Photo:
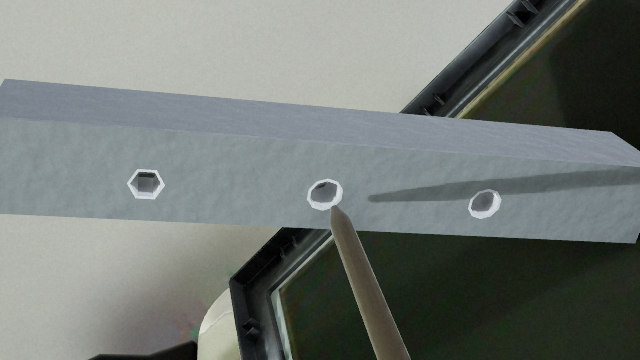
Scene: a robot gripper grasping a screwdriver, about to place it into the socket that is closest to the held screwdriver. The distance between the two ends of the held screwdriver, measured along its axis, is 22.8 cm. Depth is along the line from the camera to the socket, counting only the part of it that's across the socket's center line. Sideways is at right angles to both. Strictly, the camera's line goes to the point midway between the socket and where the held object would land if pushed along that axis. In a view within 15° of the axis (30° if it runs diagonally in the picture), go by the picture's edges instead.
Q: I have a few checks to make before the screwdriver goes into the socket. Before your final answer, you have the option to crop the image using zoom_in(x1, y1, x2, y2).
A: zoom_in(280, 160, 410, 290)
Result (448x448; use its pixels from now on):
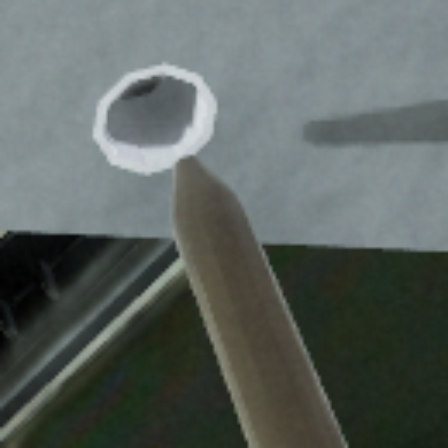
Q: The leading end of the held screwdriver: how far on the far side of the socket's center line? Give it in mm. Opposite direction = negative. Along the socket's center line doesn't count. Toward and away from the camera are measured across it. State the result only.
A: +2.3
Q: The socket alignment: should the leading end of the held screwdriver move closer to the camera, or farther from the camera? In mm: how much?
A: closer, 2.3 mm
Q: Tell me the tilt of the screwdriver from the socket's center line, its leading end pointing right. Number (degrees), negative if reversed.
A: +1.1
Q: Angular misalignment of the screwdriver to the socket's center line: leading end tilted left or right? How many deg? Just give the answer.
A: right, 1.1°
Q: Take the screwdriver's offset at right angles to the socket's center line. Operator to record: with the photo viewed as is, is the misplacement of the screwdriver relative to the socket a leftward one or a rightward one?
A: Rightward
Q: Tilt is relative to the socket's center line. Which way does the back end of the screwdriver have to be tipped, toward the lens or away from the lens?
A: Away from the lens
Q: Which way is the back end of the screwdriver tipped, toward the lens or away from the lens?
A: Toward the lens
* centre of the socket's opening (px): (155, 119)
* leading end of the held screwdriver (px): (188, 169)
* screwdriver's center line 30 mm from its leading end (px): (266, 363)
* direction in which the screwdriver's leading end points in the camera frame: [-0.15, -0.37, 0.92]
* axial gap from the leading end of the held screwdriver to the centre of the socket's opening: 4.8 mm
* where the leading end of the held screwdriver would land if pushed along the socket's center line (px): (174, 140)
